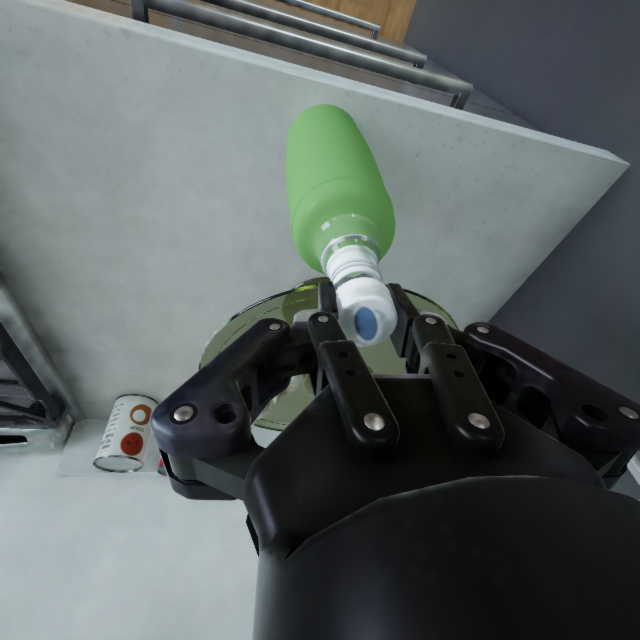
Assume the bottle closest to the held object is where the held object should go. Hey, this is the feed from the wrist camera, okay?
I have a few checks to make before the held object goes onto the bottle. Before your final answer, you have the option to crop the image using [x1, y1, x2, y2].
[310, 230, 430, 350]
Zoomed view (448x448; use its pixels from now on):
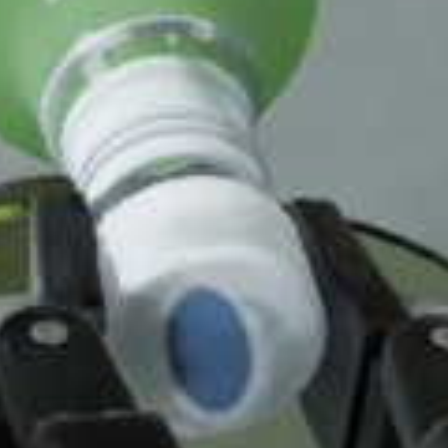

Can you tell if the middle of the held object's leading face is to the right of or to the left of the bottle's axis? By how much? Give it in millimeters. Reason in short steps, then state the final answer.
Leading end at [190, 272], bottle at [178, 223]
Gap along the axis ≈ 9.5 mm
Pushed straight on, it lands at [177, 224]
Its miss has a component of 1.1 px to the left
Scale that way ≈ 7.24 px/mm
Offset = 1.1 / 7.24 = 0.2 mm
Answer: Left, 0.2 mm

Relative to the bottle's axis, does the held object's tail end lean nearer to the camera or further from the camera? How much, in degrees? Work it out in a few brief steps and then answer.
If it were straight, the held object would be seen about 47° from end-on
It's seen about 37° from end-on
Its tail end leans 47 - 37 = 10° nearer to the camera, so its leading end points further from the camera
Answer: Nearer, 10°

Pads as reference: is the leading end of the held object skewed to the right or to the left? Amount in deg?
0°

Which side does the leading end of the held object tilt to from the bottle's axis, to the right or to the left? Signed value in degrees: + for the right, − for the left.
0

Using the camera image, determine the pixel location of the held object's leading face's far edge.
[210, 355]

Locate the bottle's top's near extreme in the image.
[161, 155]

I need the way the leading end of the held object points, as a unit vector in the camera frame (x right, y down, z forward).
[-0.04, -0.62, 0.78]

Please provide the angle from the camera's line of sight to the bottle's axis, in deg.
44°

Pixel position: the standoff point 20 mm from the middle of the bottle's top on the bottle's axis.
[205, 329]
